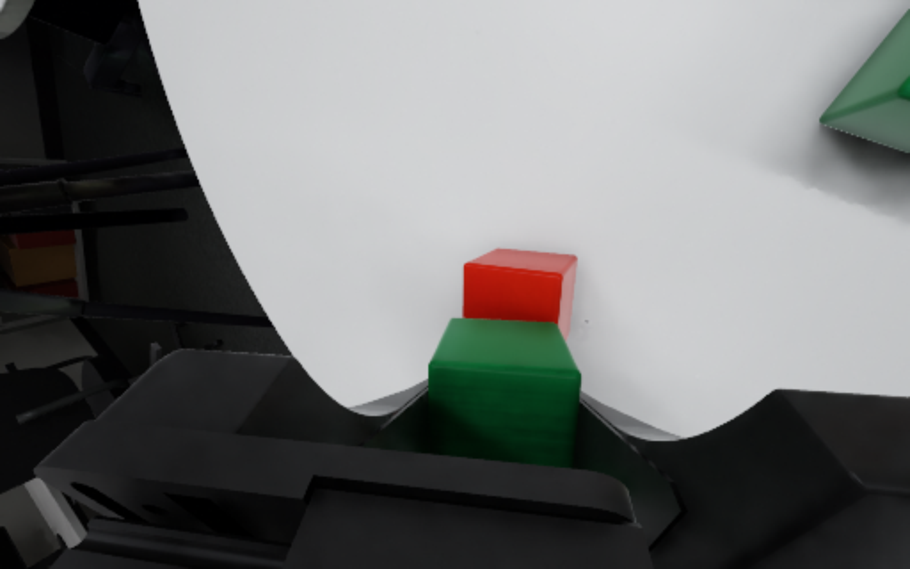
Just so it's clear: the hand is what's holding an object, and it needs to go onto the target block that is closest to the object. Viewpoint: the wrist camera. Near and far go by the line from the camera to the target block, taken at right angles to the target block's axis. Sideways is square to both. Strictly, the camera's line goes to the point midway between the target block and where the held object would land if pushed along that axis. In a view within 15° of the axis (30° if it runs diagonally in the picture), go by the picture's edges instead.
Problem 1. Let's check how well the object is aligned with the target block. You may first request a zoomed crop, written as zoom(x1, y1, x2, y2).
zoom(340, 210, 650, 520)
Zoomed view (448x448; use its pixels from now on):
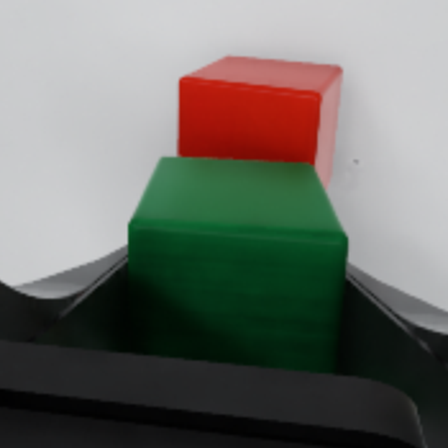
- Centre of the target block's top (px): (239, 155)
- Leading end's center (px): (232, 229)
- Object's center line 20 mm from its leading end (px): (232, 260)
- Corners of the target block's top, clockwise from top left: (176, 77), (319, 94), (306, 237), (175, 205)
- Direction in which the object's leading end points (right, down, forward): [0.13, -0.21, 0.97]
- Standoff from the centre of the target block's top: 11.5 mm
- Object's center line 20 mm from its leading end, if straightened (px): (208, 260)
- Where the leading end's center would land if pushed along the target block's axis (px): (243, 213)
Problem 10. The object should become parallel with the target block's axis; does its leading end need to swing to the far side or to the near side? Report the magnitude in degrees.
15° to the near side
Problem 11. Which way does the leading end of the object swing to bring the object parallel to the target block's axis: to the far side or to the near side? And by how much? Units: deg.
15° to the near side
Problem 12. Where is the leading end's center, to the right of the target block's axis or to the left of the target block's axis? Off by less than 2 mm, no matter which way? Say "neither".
Right
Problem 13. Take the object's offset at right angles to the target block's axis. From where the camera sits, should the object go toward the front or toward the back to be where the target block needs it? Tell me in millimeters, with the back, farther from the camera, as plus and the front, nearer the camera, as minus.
-16.5 mm
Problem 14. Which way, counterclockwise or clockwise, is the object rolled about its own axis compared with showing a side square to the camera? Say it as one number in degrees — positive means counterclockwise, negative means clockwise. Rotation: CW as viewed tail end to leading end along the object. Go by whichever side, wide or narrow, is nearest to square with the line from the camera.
-2
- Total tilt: 21°
